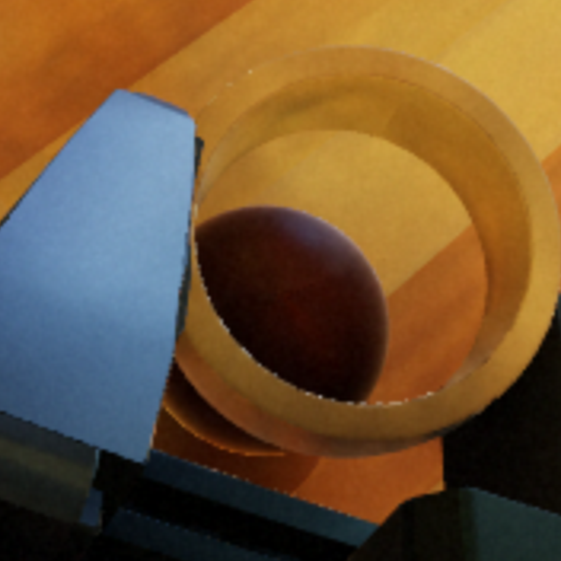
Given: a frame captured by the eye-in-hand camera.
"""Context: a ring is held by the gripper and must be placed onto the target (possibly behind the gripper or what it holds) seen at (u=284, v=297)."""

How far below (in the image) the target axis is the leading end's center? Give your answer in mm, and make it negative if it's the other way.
-2

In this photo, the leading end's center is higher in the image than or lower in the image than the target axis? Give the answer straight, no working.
higher
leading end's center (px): (338, 272)
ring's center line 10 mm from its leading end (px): (356, 247)
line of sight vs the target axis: 17°
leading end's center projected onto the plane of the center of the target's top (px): (333, 280)
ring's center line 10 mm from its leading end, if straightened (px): (357, 246)
